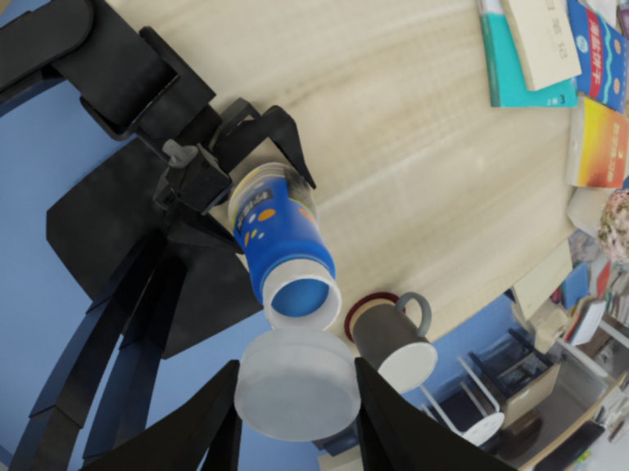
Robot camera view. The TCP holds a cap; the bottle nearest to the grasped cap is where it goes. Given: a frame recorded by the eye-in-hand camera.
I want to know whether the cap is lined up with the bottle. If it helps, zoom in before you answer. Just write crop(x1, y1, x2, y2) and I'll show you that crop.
crop(120, 210, 370, 460)
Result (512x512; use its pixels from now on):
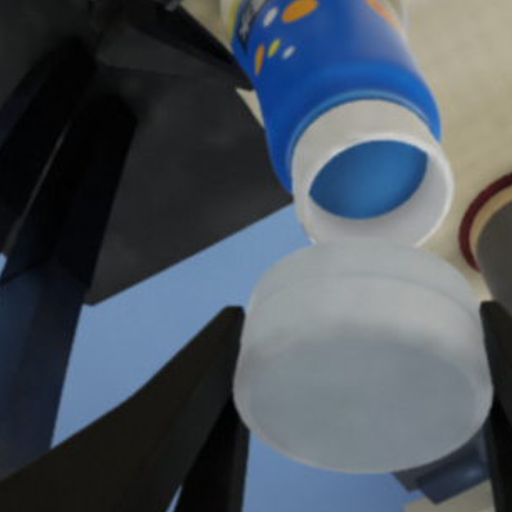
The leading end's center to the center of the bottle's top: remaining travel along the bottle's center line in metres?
0.0321 m
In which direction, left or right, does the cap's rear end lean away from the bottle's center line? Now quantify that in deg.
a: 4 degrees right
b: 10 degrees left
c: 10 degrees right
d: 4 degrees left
b
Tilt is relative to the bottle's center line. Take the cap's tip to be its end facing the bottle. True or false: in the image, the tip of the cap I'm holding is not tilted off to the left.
True
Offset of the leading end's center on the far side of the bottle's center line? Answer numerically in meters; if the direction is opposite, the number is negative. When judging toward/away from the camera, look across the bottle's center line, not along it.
0.0027
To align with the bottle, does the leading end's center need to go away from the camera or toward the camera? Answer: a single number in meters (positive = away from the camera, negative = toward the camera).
-0.0027
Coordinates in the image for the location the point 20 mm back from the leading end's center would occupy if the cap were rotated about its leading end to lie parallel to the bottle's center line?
(386, 409)
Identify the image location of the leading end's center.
(363, 324)
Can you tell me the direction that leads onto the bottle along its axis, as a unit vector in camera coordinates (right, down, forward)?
[-0.22, -0.35, 0.91]
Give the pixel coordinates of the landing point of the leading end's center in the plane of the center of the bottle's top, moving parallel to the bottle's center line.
(337, 222)
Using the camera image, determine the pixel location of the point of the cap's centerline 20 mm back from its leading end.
(362, 412)
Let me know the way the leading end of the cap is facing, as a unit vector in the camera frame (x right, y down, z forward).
[-0.03, -0.37, 0.93]
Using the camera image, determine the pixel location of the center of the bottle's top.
(377, 201)
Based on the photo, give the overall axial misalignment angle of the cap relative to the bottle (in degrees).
11 degrees
